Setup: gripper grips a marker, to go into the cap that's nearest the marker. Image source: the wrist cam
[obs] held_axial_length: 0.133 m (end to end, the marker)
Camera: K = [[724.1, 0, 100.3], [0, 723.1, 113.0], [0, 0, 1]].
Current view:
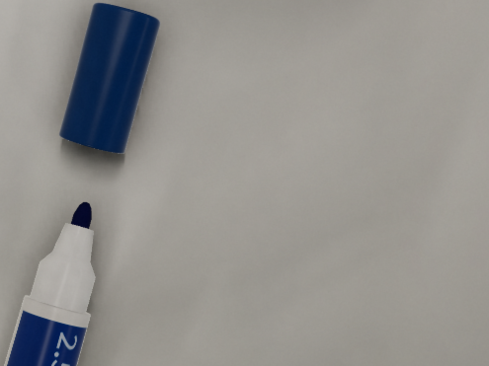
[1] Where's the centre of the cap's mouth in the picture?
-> (91, 144)
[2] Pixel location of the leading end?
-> (86, 201)
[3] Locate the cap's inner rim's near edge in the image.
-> (90, 147)
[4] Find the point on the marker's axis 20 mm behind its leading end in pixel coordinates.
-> (62, 287)
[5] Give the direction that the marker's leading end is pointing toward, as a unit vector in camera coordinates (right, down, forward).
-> [0.27, -0.94, 0.20]
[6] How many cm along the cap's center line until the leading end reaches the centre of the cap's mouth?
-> 1.29 cm
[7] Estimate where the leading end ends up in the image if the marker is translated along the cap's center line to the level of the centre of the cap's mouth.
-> (101, 148)
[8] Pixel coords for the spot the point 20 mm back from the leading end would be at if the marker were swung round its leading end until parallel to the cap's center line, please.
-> (64, 283)
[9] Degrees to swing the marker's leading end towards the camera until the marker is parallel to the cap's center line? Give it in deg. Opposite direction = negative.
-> 14
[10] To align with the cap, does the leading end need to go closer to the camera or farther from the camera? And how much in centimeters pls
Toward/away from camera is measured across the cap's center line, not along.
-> Can't tell exactly from this view: somewhere between 0.10 cm farther and 1.20 cm farther. I'd look again from closer, or from another side.
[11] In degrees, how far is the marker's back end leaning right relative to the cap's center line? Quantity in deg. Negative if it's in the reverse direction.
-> -1
